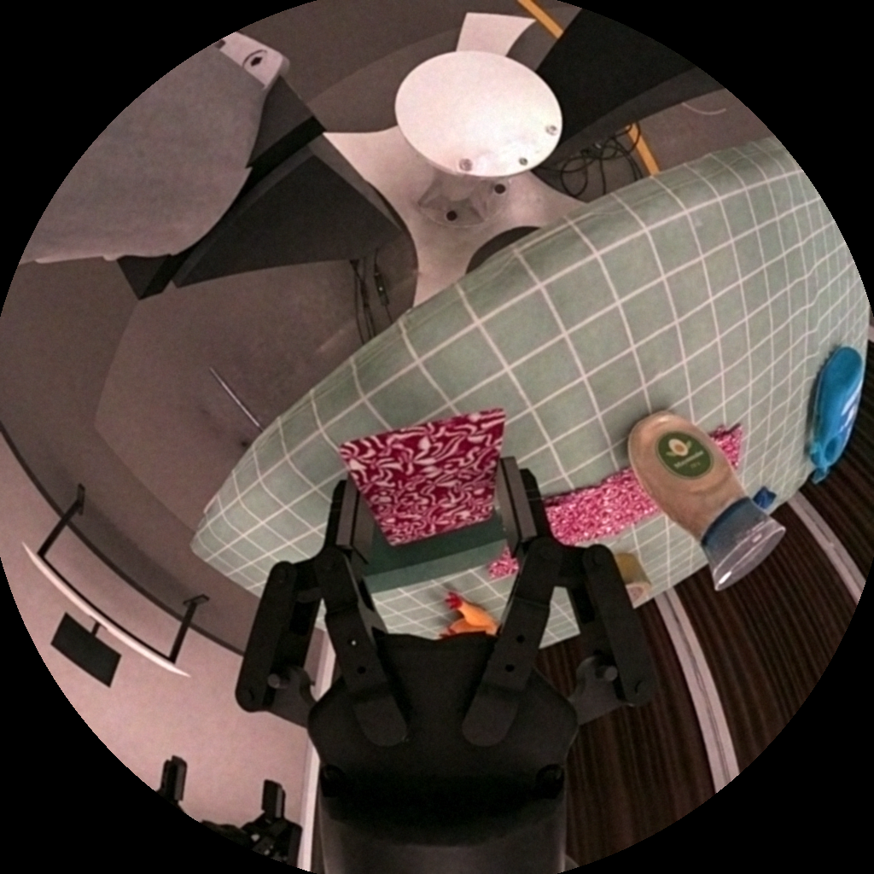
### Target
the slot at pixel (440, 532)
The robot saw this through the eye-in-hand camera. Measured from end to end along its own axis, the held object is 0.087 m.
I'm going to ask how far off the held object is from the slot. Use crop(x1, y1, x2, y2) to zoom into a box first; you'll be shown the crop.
crop(290, 380, 590, 680)
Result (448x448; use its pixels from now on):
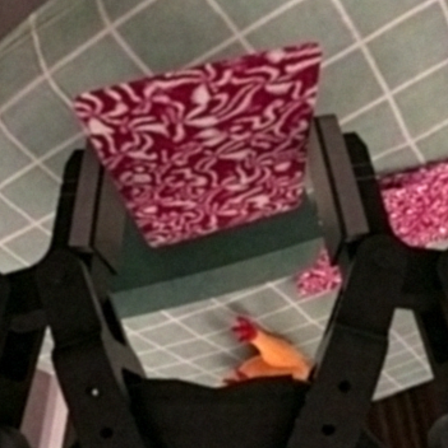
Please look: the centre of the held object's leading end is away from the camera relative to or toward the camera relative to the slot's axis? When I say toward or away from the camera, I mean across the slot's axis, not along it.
Toward
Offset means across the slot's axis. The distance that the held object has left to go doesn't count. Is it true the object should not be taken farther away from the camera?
No
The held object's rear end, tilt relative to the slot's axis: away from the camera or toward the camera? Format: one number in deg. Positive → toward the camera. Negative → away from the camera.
+1.5
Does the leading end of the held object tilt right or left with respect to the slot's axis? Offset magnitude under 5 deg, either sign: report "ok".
ok
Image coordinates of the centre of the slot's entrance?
(224, 227)
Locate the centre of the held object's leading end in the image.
(226, 228)
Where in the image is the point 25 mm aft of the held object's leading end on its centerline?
(220, 198)
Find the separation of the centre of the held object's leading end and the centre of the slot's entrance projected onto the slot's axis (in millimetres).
34.6 mm
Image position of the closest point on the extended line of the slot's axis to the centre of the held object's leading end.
(218, 190)
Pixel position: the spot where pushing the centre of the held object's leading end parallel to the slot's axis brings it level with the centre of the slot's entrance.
(231, 260)
